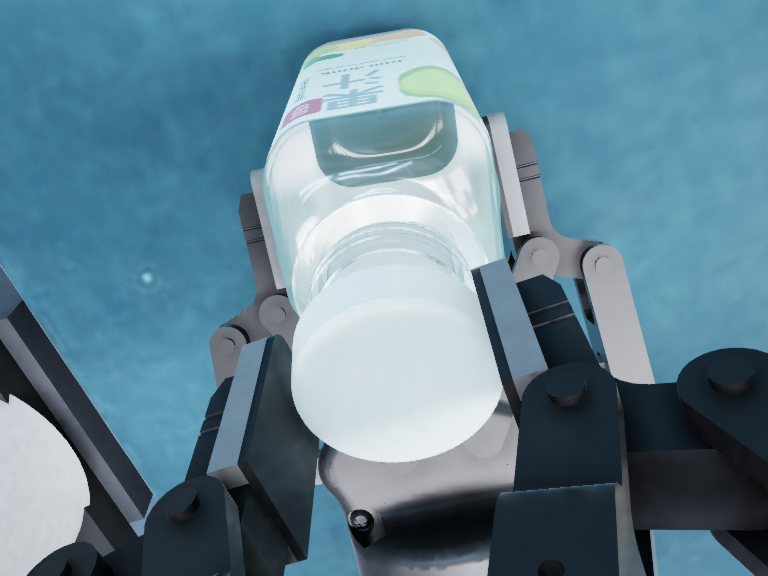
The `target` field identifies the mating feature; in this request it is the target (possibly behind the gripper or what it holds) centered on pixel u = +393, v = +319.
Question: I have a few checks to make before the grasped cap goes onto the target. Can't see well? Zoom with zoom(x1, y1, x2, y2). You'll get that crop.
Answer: zoom(240, 160, 520, 440)
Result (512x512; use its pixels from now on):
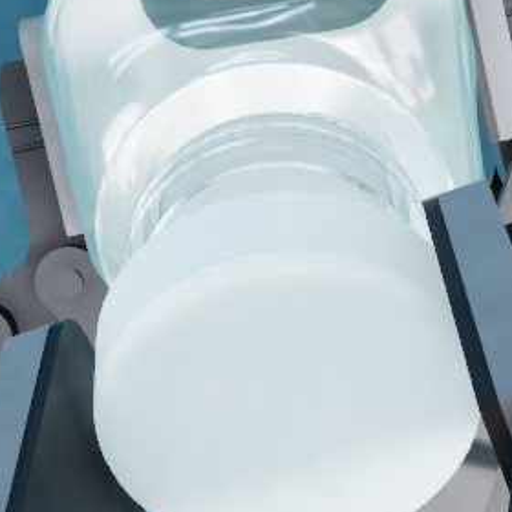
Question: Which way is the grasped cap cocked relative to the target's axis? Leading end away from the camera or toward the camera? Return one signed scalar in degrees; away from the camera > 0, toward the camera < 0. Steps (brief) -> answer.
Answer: Leading end at [282, 347]
10 mm back along its center line: [288, 409]
If it were straight, that would be at [285, 401]
The difference has a component of 8.6 px away from the camera
At about 8.33 px/mm, that's 8.6 / 8.33 = 1.0 mm
Its tail end leans asin(1.0 / 10) = 6° that way, so its leading end points toward the camera
Final answer: -6
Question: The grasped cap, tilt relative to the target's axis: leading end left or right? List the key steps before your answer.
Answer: Leading end at [282, 347]
10 mm back along its center line: [288, 409]
If it were straight, that would be at [285, 401]
The difference has a component of 3.2 px right
At about 10.1 px/mm, that's 3.2 / 10.1 = 0.3 mm
Its tail end leans asin(0.3 / 10) = 2° that way, so its leading end points left
Final answer: left
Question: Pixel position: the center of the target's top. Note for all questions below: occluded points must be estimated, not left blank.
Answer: [280, 290]
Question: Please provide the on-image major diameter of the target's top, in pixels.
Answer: 286
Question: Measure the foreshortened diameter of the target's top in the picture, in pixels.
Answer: 245
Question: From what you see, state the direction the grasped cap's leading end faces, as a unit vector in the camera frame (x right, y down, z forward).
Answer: [-0.05, -0.55, 0.83]
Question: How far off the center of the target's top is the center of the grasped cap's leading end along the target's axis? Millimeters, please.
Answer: 11.4 mm
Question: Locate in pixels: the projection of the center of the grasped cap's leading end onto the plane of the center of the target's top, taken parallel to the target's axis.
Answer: [279, 292]
